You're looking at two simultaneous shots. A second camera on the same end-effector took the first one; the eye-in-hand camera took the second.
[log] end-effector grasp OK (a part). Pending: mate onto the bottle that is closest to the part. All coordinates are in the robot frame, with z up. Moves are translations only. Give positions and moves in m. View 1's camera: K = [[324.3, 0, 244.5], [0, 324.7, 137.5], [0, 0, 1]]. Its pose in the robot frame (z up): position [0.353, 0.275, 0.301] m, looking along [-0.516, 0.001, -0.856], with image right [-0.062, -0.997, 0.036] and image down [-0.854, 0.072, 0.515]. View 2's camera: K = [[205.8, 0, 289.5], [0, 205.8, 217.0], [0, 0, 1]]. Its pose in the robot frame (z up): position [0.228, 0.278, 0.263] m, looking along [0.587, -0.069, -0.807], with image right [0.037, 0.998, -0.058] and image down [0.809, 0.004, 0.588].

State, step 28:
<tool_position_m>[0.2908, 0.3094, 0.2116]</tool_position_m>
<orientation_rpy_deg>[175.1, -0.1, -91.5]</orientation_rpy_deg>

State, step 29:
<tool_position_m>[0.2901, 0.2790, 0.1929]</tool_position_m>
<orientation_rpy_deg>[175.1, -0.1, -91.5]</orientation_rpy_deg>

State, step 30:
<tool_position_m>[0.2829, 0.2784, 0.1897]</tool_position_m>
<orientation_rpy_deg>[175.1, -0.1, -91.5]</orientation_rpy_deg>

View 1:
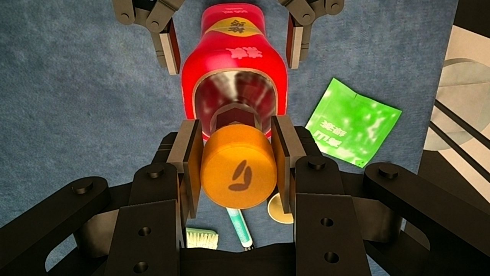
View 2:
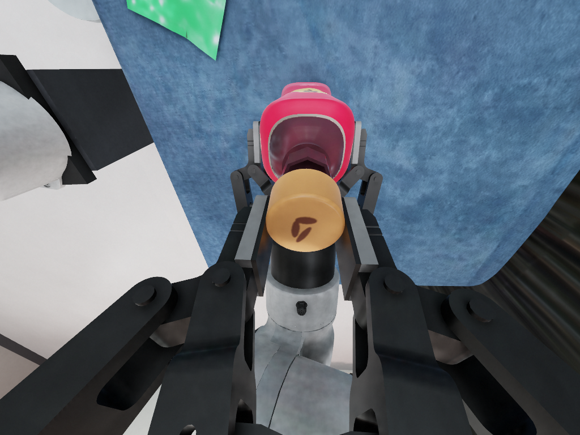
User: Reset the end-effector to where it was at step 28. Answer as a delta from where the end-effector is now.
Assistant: [0.0079, 0.0310, 0.0219]

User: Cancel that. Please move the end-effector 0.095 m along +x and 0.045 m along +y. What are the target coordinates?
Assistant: [0.3779, 0.3234, 0.1897]

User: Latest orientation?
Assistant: [175.1, -0.1, -91.5]

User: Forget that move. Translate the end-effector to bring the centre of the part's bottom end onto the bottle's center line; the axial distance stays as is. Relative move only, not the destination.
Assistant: [-0.0021, 0.0006, 0.0000]
